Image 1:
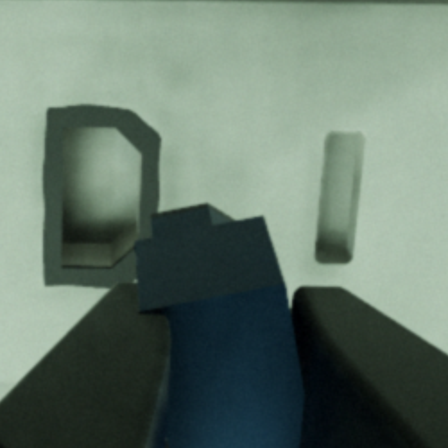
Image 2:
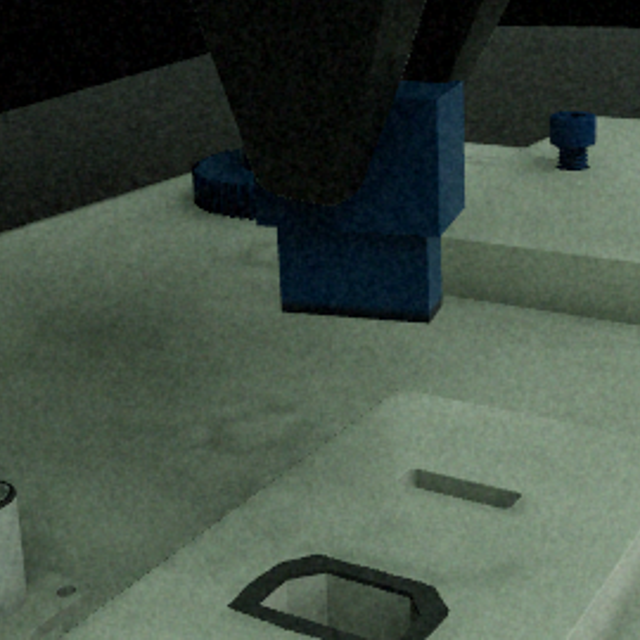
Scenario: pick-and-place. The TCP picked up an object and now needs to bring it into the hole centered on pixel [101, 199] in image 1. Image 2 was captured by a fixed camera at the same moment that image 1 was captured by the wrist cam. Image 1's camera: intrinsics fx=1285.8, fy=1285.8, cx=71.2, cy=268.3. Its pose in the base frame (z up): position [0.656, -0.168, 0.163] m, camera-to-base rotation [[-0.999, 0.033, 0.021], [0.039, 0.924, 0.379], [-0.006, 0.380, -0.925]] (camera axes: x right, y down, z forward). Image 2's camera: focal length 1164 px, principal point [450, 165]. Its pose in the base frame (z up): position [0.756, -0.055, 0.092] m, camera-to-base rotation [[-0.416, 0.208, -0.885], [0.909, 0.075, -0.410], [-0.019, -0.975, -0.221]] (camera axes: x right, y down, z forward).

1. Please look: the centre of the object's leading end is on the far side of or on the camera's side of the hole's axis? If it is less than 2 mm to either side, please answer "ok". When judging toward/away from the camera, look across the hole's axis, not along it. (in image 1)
ok
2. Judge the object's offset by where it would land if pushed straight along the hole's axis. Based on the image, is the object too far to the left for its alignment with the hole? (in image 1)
No
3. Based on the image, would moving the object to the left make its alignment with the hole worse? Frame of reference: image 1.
No
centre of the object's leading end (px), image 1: [211, 286]
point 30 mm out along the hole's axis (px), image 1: [105, 298]
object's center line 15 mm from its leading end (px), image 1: [223, 355]
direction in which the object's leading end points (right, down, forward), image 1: [0.03, -0.39, 0.92]
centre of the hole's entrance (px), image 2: [344, 601]
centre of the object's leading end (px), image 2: [366, 303]
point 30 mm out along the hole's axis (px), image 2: [333, 351]
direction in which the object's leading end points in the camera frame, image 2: [0.02, 0.97, 0.24]
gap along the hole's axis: 32 mm
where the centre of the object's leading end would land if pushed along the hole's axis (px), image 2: [375, 552]
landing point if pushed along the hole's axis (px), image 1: [186, 184]
